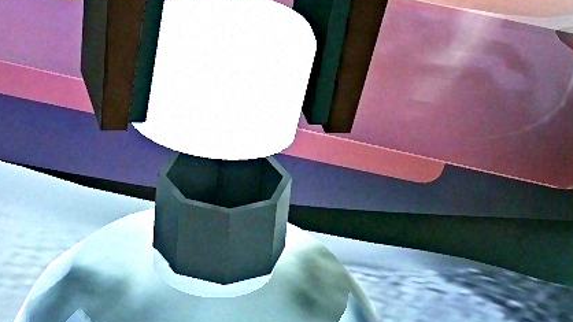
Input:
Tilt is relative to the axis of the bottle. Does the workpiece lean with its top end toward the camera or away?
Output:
away
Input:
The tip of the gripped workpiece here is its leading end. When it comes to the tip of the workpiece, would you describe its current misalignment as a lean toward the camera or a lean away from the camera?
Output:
Toward
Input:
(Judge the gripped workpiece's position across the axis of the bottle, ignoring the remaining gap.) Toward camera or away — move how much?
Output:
13.1 mm away from the camera.
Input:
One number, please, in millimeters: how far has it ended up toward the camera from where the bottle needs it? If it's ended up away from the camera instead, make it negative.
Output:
+13.1 mm
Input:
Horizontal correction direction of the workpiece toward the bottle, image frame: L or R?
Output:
R
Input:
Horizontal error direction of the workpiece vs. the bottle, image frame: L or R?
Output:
L
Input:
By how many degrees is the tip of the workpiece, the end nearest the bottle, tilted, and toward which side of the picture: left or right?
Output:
4° to the left
